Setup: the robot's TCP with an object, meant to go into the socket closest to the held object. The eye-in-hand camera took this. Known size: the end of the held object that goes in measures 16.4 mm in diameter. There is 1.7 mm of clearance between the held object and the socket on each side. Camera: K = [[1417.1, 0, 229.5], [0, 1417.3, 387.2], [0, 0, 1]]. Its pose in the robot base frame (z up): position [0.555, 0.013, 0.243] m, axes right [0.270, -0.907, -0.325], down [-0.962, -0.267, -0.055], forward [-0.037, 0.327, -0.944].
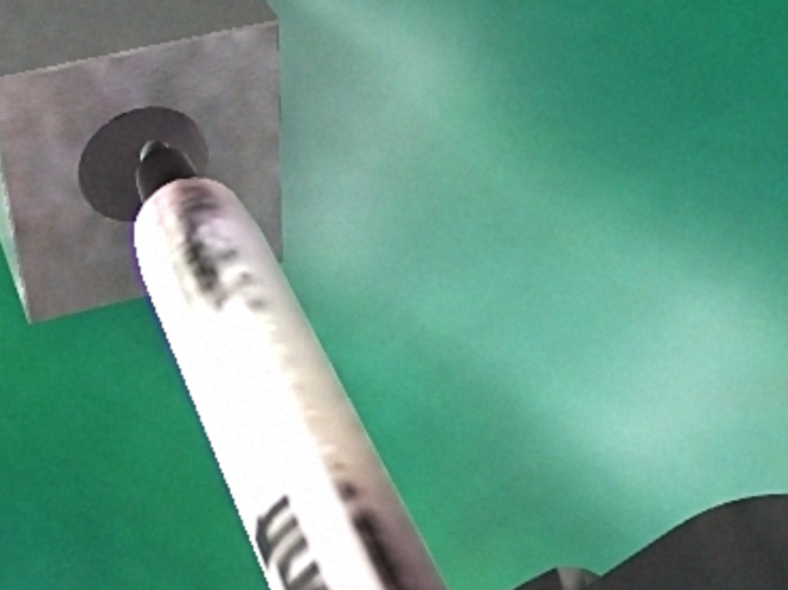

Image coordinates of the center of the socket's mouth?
(143, 166)
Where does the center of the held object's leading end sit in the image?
(151, 146)
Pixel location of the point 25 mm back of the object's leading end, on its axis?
(200, 251)
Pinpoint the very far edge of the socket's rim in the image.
(168, 213)
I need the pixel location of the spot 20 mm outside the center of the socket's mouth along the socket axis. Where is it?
(184, 247)
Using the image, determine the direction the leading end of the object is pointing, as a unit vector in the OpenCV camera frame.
[-0.29, -0.66, 0.69]
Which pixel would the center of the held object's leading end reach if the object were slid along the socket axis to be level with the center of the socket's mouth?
(146, 137)
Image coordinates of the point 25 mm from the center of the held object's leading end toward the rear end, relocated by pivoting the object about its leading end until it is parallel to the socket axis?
(204, 250)
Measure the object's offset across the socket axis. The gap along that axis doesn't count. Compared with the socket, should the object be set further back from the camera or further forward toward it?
Further back
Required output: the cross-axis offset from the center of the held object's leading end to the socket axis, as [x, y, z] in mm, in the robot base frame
[-3.8, 0.6, -3.0]
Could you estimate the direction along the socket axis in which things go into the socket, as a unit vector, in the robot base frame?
[0.52, 0.68, -0.51]
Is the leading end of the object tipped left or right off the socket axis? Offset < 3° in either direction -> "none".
none
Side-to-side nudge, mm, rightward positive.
-2.2 mm
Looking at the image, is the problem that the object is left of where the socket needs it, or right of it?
It's right of it.
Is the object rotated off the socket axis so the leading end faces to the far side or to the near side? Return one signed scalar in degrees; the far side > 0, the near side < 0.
1
